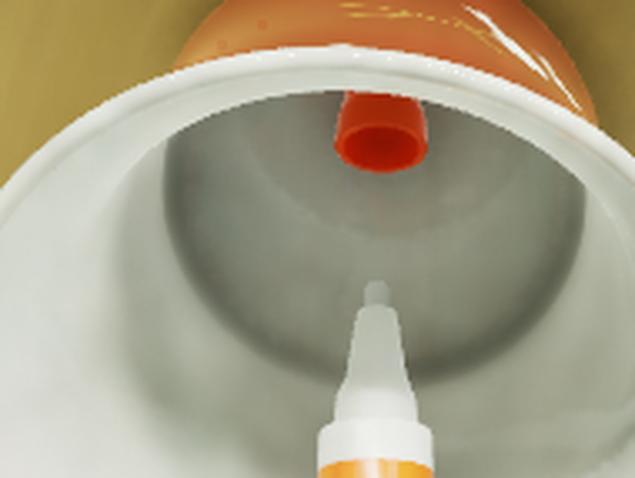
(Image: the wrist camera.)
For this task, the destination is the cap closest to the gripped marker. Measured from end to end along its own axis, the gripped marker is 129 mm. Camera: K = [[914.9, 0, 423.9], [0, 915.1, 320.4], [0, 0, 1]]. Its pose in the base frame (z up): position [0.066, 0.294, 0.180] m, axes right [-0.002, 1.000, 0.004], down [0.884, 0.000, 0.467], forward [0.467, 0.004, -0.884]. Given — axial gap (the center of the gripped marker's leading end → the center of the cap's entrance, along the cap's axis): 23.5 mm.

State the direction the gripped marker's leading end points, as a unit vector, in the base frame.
[-0.62, -0.01, -0.78]
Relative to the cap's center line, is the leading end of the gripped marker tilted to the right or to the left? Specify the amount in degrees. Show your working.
Leading end at (377, 283)
20 mm back along its center line: (376, 404)
If it were straight, that would be at (374, 405)
The difference has a component of 1.3 px to the right
At about 6.69 px/mm, that's 1.3 / 6.69 = 0.2 mm
Its rear end leans asin(0.2 / 20) = 1° that way, so its leading end points to the left
So: left, 1°
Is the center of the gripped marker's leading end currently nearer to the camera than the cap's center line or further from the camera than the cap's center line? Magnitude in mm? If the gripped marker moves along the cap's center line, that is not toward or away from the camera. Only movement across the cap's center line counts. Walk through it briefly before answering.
Leading end at (377, 283), cap at (381, 148)
Gap along the axis ≈ 23.5 mm
Pushed straight in, it lands at (379, 156)
Its miss has a component of 7.8 px further from the camera
Scale that way ≈ 3.26 px/mm
Offset = 7.8 / 3.26 = 2.4 mm
So: further, 2.4 mm
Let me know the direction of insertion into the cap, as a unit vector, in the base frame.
[-0.65, 0.00, -0.76]
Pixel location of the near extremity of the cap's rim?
(381, 126)
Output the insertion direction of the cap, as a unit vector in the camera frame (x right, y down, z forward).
[0.00, -0.93, 0.37]
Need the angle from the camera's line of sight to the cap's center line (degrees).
58°
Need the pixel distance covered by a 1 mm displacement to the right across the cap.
6.1
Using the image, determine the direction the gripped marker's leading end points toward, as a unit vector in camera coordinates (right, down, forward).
[-0.01, -0.92, 0.40]
